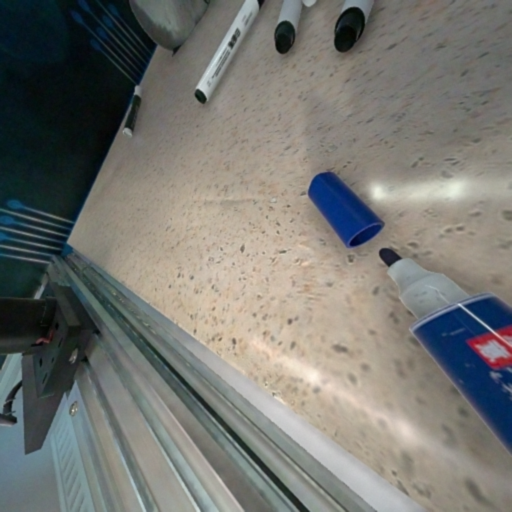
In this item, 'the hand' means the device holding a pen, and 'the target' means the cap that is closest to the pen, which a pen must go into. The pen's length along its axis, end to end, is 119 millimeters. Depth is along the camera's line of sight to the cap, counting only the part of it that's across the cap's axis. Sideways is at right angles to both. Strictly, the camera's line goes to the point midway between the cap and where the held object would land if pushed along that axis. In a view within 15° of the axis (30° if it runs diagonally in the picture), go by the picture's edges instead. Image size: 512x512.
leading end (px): x=381, y=249
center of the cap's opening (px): x=364, y=236
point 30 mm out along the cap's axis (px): x=428, y=309
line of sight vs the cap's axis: 71 deg
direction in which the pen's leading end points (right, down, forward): [-0.21, -0.70, 0.68]

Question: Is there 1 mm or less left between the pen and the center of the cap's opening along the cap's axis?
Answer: no
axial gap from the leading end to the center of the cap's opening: 0.87 cm

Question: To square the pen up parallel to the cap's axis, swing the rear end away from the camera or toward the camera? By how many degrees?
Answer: away, 13 deg

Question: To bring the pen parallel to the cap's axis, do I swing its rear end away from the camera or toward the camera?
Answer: away

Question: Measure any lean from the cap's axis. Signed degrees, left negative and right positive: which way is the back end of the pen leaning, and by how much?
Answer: +4°

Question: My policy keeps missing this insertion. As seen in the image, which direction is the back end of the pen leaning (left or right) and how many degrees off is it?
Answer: Right, 4 degrees

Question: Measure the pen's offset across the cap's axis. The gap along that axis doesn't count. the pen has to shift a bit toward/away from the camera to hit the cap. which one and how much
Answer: away, 5.0 mm

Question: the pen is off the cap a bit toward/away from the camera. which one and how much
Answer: toward, 5.0 mm
